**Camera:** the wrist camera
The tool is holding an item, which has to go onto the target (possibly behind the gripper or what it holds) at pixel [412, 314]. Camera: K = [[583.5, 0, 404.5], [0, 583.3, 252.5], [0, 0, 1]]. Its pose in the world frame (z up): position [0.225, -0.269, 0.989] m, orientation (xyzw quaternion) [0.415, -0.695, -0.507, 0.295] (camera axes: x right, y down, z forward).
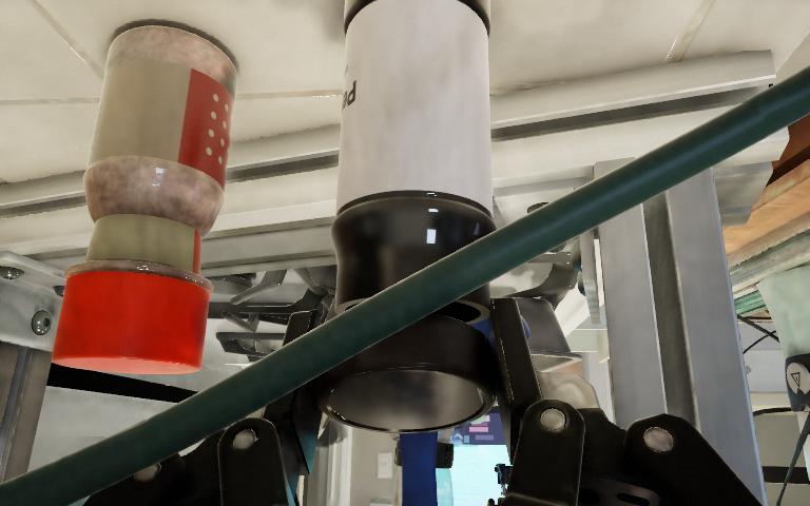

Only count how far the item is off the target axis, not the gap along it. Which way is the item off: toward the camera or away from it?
Away from the camera, 6.0 mm.

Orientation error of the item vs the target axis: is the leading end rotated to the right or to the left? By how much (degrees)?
Left, 1°

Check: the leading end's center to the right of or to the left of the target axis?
Left

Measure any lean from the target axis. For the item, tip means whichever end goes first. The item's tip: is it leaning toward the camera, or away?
away

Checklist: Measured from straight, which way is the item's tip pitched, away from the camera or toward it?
The tip is pitched 18° away from the camera.

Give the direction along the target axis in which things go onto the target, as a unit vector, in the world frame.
[0.00, 0.00, -1.00]

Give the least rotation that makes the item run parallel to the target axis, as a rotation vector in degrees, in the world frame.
[-9, -15, 0]

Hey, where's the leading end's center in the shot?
(405, 354)

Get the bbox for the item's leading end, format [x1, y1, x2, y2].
[320, 310, 491, 388]

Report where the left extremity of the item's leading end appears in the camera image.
(320, 354)

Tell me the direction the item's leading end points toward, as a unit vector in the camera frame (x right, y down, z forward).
[-0.01, -0.81, 0.59]

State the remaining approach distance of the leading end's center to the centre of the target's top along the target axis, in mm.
9.3 mm

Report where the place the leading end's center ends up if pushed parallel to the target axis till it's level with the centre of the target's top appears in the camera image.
(406, 319)
